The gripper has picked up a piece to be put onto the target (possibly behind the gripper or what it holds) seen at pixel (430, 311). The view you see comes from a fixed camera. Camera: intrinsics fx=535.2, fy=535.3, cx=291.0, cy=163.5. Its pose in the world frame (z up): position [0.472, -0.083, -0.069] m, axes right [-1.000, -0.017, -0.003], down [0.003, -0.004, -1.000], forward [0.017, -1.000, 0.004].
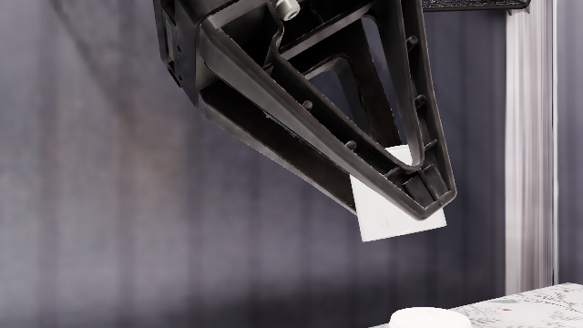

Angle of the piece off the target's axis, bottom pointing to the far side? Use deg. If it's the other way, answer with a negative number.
-8

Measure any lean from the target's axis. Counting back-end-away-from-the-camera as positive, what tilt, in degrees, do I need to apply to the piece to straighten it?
-8 degrees

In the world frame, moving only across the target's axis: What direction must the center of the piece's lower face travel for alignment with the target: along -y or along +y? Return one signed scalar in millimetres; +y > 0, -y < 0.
+9.2

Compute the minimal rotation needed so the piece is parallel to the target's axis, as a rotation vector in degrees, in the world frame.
[-10, -11, 0]

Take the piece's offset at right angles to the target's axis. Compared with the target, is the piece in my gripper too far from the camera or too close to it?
It's too far from the camera.

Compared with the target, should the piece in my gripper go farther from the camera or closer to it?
It should go closer to the camera.

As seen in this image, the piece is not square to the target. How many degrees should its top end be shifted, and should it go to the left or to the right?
13 degrees, to the right

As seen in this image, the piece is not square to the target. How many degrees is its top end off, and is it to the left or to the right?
13 degrees, to the left

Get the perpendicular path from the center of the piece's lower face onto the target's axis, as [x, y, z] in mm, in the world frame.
[-5.7, 9.2, 0.0]
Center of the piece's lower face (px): [404, 233]
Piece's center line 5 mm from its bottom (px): [400, 217]
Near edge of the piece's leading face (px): [401, 233]
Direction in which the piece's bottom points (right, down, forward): [0.18, 0.97, -0.18]
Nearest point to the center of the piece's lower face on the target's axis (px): [429, 237]
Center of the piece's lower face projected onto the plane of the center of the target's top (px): [404, 303]
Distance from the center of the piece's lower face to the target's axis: 10.8 mm
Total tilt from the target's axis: 15°
